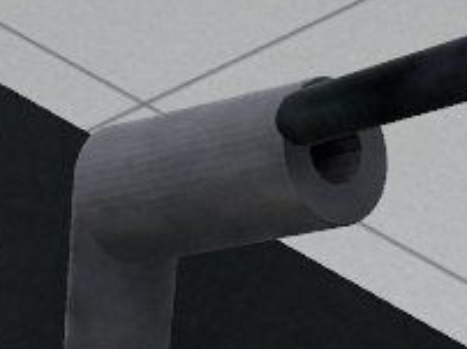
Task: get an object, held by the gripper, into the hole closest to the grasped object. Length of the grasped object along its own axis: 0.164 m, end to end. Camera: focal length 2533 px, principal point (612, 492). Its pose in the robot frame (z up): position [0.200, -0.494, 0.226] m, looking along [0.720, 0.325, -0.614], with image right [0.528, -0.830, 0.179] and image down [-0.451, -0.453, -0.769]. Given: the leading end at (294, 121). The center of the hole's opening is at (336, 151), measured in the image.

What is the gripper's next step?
Tilt the object's back end 3 degrees down in the image and 6 degrees away from the camera, pivoting on its leading end. Move the object 4.5 mm down in the image and 8.0 mm away from the camera. Then push it straight in.

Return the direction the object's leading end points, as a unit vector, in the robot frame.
[0.10, 0.78, -0.62]

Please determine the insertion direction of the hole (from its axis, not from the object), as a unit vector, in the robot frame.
[0.00, 0.82, -0.57]

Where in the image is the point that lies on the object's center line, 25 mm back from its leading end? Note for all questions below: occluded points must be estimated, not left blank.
(433, 79)

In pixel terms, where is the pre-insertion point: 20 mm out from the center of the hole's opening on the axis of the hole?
(459, 125)

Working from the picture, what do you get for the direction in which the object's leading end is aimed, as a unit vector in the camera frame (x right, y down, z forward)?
[-0.71, 0.08, 0.70]

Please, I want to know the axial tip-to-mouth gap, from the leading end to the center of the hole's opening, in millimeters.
1.9 mm

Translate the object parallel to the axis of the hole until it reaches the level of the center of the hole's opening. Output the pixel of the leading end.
(282, 123)

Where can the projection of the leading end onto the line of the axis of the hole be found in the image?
(347, 148)

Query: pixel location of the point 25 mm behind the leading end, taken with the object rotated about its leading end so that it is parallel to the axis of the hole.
(452, 86)

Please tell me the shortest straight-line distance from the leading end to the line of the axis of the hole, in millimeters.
9.2 mm
